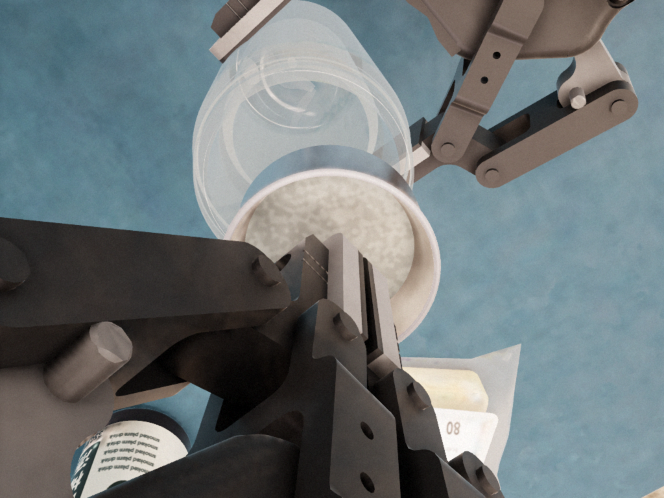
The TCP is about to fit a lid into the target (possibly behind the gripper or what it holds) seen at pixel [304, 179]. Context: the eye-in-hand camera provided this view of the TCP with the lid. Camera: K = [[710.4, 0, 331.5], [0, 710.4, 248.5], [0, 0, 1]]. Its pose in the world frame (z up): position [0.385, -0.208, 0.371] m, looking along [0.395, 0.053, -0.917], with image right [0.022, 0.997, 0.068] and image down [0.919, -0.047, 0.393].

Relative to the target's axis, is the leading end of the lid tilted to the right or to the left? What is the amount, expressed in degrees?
4° right
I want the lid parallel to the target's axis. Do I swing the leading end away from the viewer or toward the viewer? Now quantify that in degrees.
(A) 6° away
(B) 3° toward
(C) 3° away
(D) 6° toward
C
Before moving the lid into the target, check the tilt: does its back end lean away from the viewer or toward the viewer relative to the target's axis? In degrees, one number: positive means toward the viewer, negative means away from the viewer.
-3
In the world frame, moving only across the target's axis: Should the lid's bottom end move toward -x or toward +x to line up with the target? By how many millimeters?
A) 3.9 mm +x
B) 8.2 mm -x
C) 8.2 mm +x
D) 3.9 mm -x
B
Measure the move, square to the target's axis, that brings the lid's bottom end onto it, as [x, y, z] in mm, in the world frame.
[-8.2, -5.5, 0.0]
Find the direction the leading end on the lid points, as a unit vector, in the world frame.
[-0.06, 0.06, -1.00]
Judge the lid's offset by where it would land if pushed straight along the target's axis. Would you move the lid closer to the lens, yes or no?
Yes
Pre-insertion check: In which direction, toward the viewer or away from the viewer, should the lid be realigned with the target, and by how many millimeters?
Toward the viewer, 8.7 mm
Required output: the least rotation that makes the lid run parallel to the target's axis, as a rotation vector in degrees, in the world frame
[-3, -3, 0]
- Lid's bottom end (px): (329, 233)
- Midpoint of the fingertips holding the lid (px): (327, 293)
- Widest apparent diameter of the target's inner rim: 194 px
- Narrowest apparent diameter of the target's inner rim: 185 px
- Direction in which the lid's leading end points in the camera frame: [-0.01, -0.45, 0.89]
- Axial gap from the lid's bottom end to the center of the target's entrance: 20.6 mm
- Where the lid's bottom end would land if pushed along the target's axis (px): (324, 206)
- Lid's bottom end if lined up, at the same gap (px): (306, 204)
